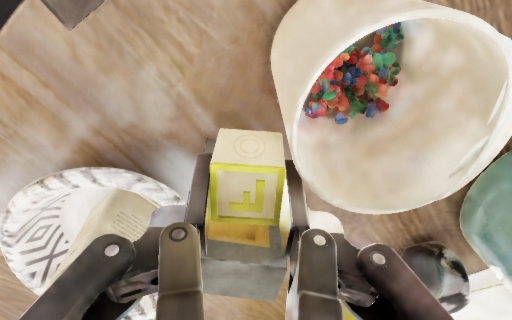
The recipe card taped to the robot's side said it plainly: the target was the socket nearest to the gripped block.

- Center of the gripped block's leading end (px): [246, 200]
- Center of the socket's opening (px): [234, 214]
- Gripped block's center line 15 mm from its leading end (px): [248, 174]
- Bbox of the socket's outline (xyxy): [201, 191, 263, 242]
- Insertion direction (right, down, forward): [-0.22, 0.83, 0.52]
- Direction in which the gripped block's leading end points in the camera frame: [-0.07, 0.85, 0.52]

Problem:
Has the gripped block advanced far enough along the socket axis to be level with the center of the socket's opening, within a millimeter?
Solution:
No
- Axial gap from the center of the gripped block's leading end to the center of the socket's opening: 19.3 mm
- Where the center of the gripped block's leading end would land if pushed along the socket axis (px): [238, 230]

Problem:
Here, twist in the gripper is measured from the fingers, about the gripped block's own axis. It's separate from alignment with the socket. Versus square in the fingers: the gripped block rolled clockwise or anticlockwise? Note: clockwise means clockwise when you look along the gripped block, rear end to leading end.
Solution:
Clockwise

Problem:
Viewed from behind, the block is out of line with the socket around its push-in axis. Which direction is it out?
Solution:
Clockwise

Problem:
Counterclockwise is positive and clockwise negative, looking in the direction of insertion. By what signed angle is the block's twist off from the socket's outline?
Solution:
-2.2°

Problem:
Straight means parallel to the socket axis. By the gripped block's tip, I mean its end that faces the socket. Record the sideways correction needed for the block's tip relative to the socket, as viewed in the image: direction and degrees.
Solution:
Left, 8.3°

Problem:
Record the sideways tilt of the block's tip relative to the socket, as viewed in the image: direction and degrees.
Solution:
Right, 8.3°

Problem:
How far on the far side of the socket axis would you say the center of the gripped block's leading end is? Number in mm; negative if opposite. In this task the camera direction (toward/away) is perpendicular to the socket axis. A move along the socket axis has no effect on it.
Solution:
-10.6
